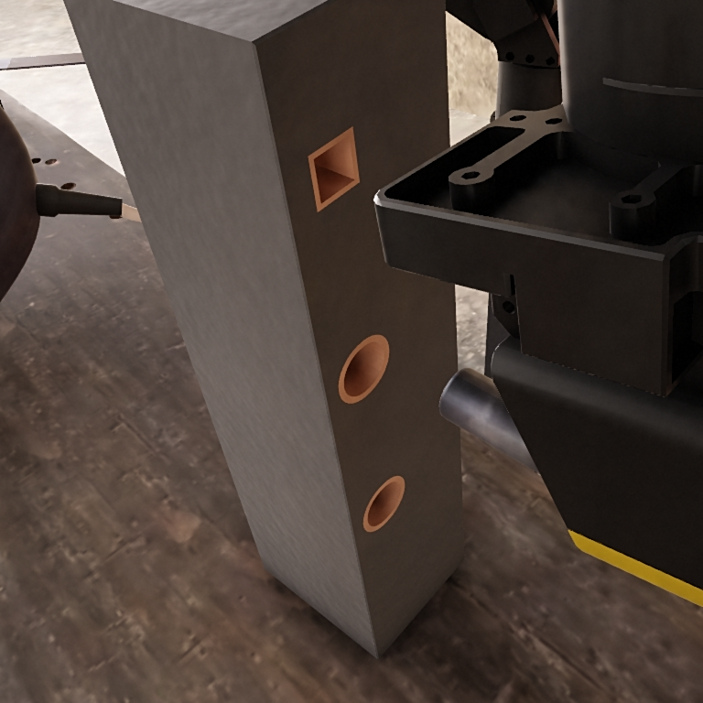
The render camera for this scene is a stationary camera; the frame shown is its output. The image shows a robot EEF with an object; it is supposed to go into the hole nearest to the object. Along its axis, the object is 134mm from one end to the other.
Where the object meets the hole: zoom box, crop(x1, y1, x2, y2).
crop(270, 210, 520, 460)
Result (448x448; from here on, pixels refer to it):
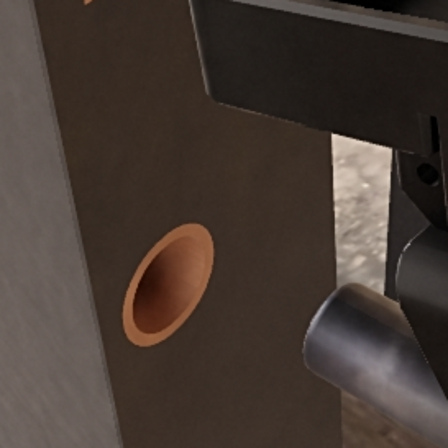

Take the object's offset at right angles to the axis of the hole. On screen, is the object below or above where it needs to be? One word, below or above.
above

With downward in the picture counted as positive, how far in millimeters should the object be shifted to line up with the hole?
+6.0 mm

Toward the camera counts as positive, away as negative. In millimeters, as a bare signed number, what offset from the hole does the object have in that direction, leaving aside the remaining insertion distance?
-1.8

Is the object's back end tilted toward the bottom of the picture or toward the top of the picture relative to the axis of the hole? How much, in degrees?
0°

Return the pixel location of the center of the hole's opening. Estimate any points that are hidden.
(169, 285)

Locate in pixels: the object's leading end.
(330, 324)

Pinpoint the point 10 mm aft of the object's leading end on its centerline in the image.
(391, 357)

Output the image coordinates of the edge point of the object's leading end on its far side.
(347, 334)

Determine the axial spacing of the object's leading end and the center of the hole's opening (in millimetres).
24.5 mm

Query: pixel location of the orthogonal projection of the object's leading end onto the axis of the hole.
(304, 360)

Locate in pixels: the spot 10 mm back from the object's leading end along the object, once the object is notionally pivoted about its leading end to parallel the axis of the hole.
(391, 357)

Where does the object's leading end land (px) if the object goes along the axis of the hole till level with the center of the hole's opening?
(194, 252)
